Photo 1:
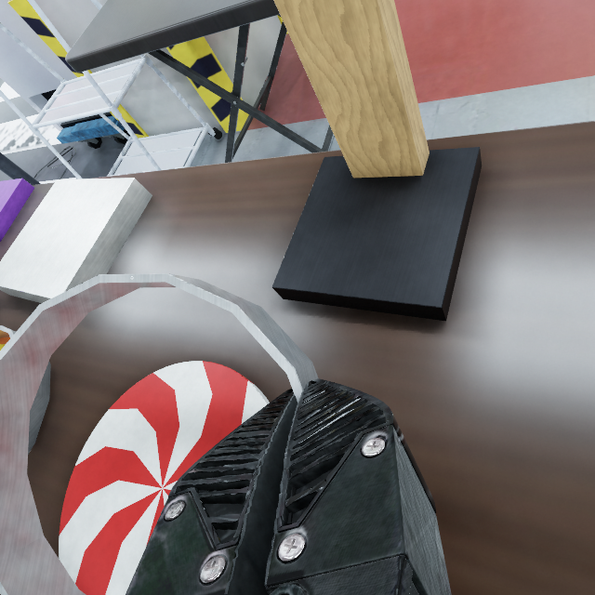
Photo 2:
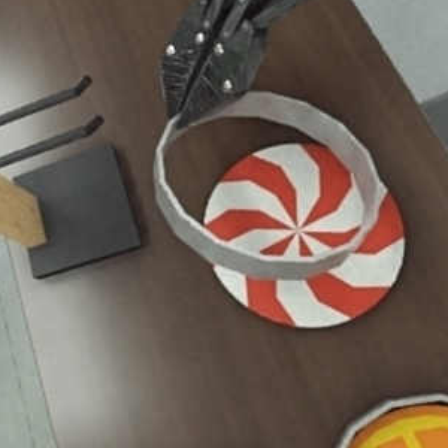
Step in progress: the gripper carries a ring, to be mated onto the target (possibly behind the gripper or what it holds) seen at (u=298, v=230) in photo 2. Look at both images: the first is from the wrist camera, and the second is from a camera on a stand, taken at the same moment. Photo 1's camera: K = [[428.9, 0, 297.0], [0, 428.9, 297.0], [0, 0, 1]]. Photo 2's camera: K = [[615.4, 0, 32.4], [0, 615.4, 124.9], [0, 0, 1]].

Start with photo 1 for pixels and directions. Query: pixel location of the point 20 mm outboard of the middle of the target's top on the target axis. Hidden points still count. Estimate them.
(133, 482)

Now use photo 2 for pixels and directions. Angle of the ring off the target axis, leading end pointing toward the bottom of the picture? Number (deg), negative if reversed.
20

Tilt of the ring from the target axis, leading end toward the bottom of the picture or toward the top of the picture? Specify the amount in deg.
Down, 20 deg

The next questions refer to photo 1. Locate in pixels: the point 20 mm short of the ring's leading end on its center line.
(132, 474)

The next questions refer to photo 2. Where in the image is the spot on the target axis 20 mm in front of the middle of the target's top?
(297, 225)

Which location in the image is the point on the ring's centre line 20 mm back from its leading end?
(264, 170)

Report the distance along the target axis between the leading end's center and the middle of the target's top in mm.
39.5 mm

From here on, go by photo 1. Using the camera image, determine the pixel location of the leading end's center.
(164, 457)

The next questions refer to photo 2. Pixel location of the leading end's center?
(257, 187)

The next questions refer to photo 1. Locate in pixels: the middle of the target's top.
(162, 488)

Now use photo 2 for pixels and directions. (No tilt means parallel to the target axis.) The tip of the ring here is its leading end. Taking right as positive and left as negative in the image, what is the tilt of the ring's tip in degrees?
-18°

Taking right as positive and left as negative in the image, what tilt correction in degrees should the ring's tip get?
18°

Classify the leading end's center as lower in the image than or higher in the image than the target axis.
Higher

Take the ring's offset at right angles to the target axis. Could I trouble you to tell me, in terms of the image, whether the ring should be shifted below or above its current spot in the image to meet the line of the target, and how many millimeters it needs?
Below, 24.1 mm

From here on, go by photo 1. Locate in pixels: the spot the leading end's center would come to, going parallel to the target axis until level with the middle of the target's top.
(219, 472)

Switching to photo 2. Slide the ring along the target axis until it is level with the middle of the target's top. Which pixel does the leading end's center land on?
(260, 201)

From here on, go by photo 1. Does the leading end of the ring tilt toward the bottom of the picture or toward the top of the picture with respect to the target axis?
Up

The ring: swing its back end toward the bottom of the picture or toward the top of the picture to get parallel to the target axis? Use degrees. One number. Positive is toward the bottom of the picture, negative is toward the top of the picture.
-25
